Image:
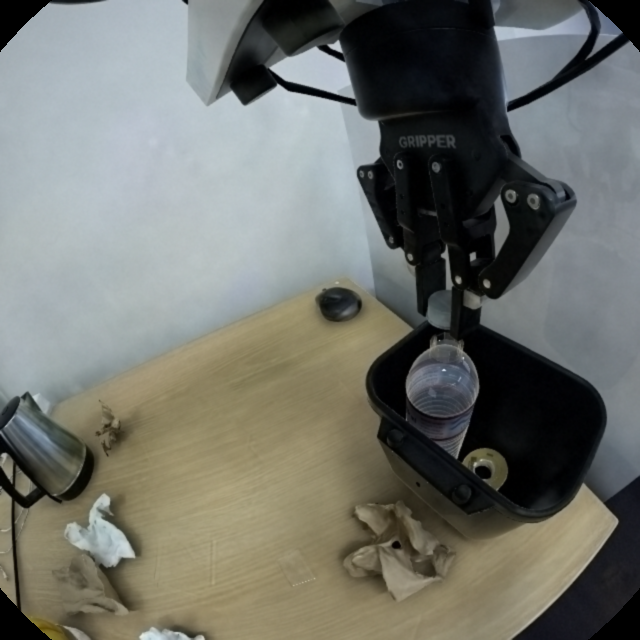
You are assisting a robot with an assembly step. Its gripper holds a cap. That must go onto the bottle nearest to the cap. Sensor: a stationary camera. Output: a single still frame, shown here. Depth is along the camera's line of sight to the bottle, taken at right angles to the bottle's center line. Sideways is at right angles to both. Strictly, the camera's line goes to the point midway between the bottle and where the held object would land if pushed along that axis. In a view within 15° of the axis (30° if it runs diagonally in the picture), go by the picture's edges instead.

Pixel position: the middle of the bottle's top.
(446, 341)
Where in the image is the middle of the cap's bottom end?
(448, 315)
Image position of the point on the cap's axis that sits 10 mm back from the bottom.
(448, 303)
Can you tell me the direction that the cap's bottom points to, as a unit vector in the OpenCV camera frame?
[0.21, 0.79, 0.57]
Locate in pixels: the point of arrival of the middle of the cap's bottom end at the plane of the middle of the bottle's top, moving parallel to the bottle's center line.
(445, 347)
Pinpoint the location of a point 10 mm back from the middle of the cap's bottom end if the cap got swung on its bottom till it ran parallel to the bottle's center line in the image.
(448, 303)
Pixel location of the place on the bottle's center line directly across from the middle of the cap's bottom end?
(449, 310)
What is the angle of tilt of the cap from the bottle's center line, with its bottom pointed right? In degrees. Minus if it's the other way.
0
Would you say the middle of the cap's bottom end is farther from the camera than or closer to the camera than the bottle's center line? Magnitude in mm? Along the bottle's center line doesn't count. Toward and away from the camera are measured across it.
closer, 6 mm
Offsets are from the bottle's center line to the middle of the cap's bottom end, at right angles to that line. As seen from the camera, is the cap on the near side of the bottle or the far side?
near
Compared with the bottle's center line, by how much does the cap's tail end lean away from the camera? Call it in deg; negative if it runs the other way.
0
